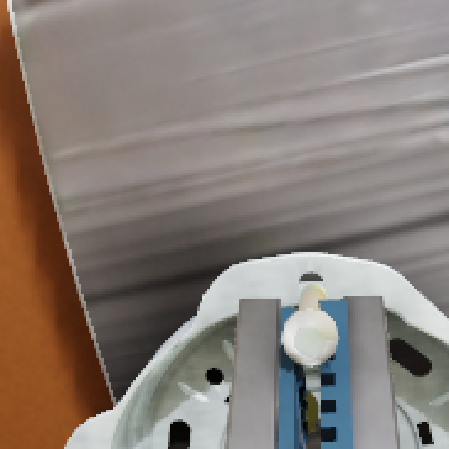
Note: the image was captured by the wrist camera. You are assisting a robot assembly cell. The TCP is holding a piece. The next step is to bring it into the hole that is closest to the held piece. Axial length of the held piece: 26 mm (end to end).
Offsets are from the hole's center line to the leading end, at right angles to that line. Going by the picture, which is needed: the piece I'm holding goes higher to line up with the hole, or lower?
lower
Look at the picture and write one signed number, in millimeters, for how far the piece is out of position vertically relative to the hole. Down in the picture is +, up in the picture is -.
-1.6 mm
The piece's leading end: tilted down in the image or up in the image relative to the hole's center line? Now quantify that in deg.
Down, 1°
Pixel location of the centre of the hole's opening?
(311, 284)
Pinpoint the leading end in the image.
(313, 295)
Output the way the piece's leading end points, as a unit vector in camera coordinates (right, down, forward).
[0.00, -0.08, 1.00]
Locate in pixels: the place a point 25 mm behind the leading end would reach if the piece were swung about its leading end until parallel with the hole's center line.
(313, 343)
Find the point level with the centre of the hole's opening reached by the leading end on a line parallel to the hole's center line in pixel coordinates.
(313, 276)
